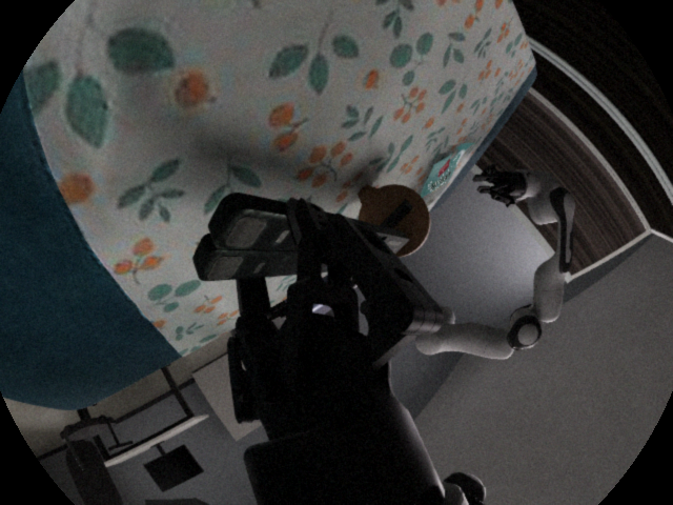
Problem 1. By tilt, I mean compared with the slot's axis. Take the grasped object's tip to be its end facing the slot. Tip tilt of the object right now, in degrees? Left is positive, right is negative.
-9.0°

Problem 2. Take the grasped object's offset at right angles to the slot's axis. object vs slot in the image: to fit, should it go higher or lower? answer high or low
high

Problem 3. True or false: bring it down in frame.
False
